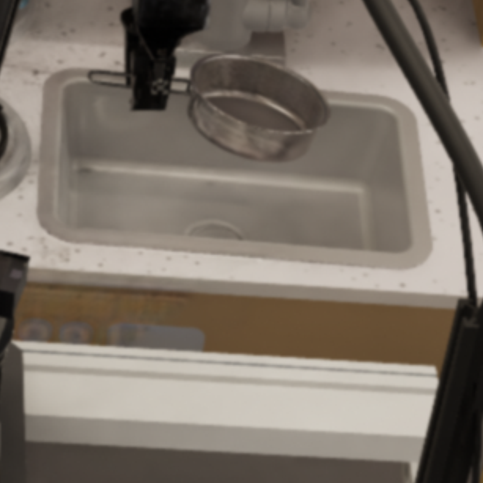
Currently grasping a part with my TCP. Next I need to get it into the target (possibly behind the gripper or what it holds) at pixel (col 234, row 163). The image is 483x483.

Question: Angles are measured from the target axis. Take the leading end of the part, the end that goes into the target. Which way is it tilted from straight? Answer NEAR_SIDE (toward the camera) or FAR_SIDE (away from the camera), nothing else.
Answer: NEAR_SIDE

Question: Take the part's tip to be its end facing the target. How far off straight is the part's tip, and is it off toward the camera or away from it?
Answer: 9°, toward the camera

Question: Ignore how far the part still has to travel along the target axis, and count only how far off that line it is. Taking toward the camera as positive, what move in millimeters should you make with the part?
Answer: 7.1 mm

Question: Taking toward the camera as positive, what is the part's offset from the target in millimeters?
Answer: -7.1 mm

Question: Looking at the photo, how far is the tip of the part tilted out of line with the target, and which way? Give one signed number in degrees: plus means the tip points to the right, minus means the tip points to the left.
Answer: -8°

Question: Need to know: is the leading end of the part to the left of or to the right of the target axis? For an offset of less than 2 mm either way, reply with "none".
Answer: right
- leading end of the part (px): (248, 129)
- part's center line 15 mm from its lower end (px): (254, 110)
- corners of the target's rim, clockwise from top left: (61, 76), (397, 106), (415, 254), (55, 225)
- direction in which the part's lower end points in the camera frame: [-0.29, 0.81, 0.51]
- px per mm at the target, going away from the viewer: 0.9
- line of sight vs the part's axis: 62°
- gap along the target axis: 25.1 mm
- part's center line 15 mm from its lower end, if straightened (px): (251, 111)
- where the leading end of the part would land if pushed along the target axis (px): (243, 158)
